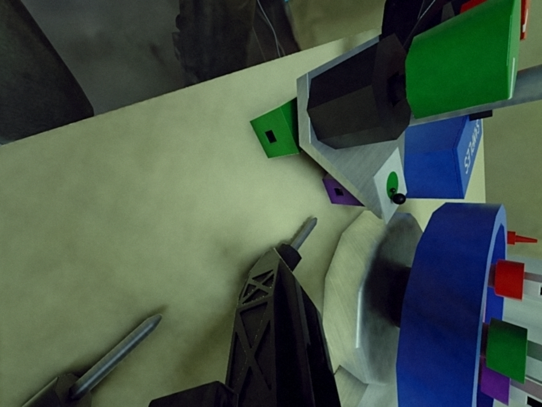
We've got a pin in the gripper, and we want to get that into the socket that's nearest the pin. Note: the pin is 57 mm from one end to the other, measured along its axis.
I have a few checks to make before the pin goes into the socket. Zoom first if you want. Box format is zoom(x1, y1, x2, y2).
zoom(270, 160, 370, 260)
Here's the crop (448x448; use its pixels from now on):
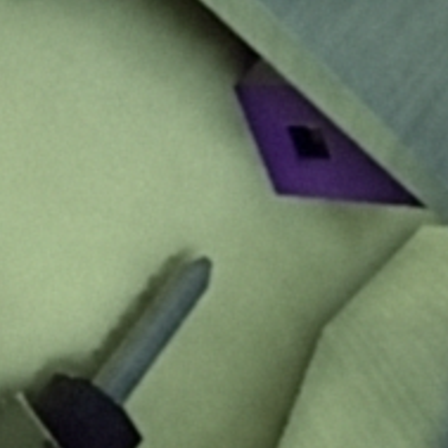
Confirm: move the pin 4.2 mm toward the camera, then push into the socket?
Not yet. Swing the pin's back end 4 degrees left, pivoting on its leading end. Then make that move, and push it straight in.
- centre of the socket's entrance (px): [307, 144]
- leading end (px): [207, 259]
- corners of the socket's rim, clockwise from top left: [283, 128], [318, 127], [331, 161], [296, 160]
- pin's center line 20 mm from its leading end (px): [134, 358]
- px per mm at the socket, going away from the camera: 4.5
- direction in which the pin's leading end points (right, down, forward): [0.61, -0.64, 0.47]
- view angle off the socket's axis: 48 degrees
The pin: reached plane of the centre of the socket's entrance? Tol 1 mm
no
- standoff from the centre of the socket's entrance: 25.4 mm
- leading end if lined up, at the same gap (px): [216, 245]
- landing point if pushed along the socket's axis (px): [297, 159]
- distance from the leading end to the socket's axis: 4.2 mm
